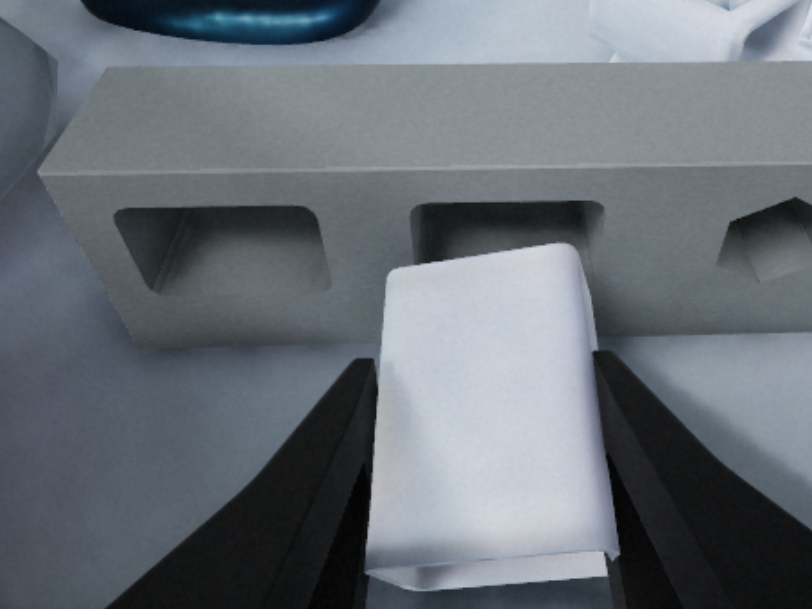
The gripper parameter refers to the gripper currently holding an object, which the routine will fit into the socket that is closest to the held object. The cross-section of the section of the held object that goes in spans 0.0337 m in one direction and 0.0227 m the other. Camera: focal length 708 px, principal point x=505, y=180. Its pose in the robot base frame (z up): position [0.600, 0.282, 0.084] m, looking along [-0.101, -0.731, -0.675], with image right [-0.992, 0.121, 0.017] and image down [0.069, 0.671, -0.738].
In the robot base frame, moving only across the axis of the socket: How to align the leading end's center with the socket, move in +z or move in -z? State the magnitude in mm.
+z, 0.5 mm

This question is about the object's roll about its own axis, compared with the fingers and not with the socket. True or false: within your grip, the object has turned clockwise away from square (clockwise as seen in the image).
False

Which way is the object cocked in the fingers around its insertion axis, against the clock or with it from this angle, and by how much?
Against the clock, 14°

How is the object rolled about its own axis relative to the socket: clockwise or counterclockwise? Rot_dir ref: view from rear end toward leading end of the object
counterclockwise

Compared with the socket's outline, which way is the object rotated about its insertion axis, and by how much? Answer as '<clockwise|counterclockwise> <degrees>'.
counterclockwise 14

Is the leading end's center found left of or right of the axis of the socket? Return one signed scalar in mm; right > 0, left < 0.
-3.1

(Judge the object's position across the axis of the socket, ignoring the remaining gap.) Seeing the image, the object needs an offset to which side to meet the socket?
The right

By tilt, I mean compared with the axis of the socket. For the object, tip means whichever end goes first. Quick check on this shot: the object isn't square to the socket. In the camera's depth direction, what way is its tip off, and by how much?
Toward the camera, 11°

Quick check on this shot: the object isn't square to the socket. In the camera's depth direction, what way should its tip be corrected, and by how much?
Away from the camera, 11°

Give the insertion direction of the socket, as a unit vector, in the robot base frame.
[-0.08, -1.00, 0.00]

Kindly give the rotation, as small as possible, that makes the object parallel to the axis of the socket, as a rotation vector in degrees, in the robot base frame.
[11, -1, 0]

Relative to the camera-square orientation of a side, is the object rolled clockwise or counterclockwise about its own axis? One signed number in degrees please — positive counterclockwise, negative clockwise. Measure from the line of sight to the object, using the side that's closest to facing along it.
13
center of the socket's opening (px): x=507, y=248
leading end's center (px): x=492, y=283
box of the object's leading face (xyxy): [381, 237, 592, 322]
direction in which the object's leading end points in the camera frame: [-0.04, -0.80, 0.60]
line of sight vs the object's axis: 61°
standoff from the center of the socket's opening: 8.1 mm
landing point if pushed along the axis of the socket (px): x=490, y=250
